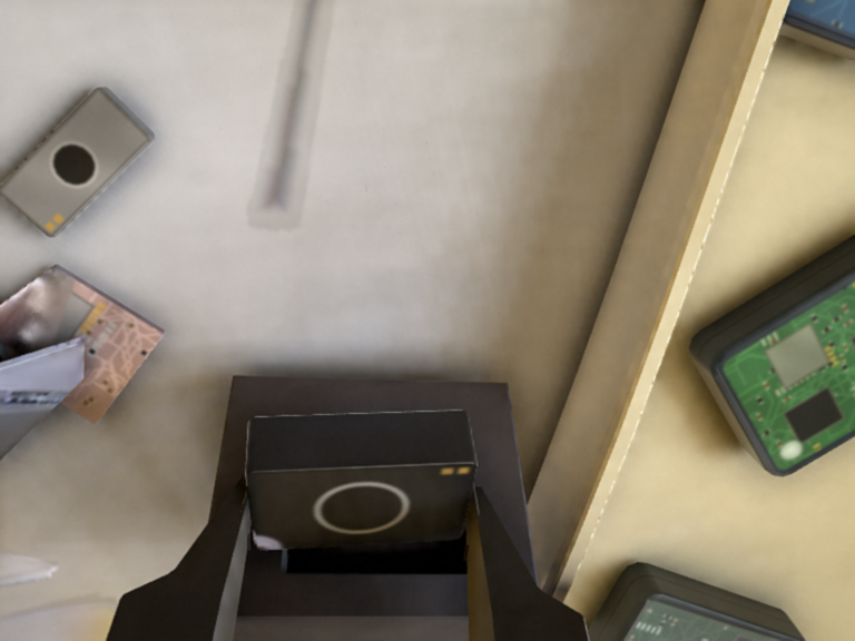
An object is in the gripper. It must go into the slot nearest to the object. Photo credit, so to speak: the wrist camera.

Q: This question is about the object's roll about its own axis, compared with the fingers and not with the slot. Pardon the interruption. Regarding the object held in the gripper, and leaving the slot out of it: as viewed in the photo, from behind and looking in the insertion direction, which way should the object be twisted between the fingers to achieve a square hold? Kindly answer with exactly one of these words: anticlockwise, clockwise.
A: clockwise

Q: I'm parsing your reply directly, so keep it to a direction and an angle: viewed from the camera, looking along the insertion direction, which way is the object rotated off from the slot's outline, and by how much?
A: counterclockwise 3.8°

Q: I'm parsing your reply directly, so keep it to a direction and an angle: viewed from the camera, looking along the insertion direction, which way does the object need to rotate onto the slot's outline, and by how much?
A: clockwise 3.8°

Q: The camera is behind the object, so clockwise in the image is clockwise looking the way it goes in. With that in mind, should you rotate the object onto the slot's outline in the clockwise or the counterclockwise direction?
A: Rotate it in the clockwise direction.

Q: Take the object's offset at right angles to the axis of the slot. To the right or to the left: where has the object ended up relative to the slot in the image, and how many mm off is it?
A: To the left, 4.9 mm

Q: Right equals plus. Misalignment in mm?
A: -4.9 mm
